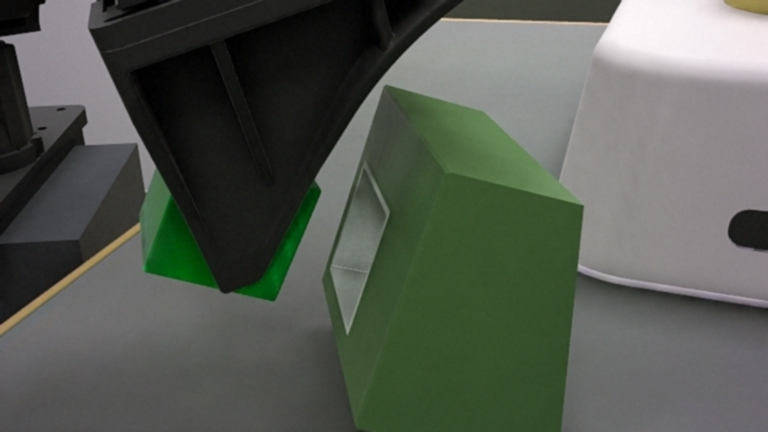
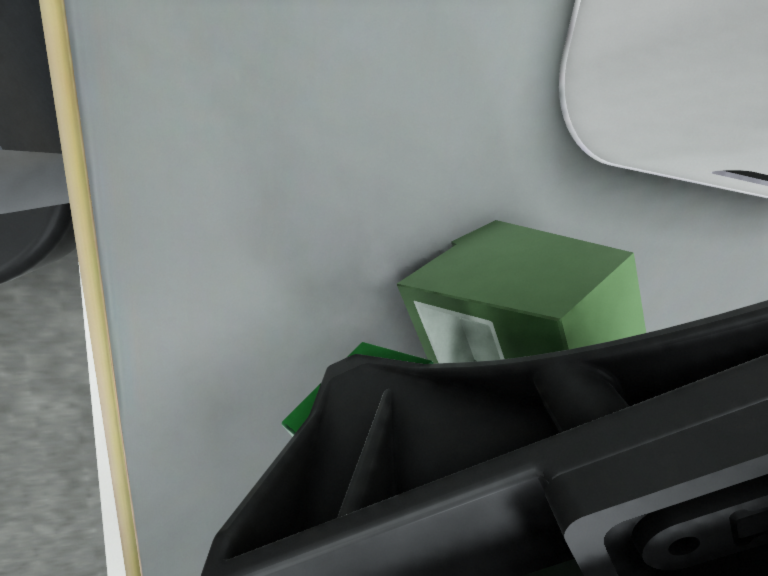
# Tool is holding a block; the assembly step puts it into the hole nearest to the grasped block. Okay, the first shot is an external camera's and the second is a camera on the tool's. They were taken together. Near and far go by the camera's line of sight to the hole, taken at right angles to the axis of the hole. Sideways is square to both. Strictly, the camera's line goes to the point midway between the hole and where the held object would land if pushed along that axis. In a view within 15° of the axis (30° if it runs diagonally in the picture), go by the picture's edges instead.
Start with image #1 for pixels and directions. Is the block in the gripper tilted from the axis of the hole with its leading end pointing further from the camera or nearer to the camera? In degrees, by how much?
9° further
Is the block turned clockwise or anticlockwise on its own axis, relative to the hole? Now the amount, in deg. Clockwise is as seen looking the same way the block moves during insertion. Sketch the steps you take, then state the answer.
Across its leading end, its midline runs from [264, 272] to [307, 166]
Matched to the hole, that would run from [263, 271] to [308, 167]
So it's rolled about 2° anticlockwise
So: 2° anticlockwise
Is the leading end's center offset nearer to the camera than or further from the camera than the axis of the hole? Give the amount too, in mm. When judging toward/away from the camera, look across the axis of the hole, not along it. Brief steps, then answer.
Image #1: leading end at [285, 220], hole at [356, 243]
Image #2: leading end at [419, 390], hole at [465, 358]
Let g be the gap along the axis, d the offset away from image #1's camera, and s the offset downward in image #1
s ≈ -2.4 mm
In image #1 it looks 23.2 mm out along the axis: 0.97 g + 0.26 d = 23.2
In image #2 it looks -1.8 mm across the axis (down is positive): -0.96 d - 0.29 s = -1.8
Solving: g = 23.2 mm, d = 2.6 mm
So: 2.6 mm further
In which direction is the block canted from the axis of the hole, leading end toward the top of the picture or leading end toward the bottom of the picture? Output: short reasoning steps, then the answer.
Leading end at [285, 220]
30 mm back along its center line: [191, 194]
If it were straight, that would be at [188, 199]
The difference has a component of 5.9 px toward the top of the picture
At about 3.36 px/mm, that's 5.9 / 3.36 = 1.8 mm
Its tail end leans asin(1.8 / 30) = 3° that way, so its leading end points toward the bottom of the picture
So: Down
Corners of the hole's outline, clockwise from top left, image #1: [364, 166], [386, 215], [348, 327], [332, 266]
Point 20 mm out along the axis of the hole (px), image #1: [295, 230]
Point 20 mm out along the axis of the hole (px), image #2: [427, 390]
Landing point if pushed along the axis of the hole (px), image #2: [465, 352]
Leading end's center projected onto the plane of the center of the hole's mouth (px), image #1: [356, 235]
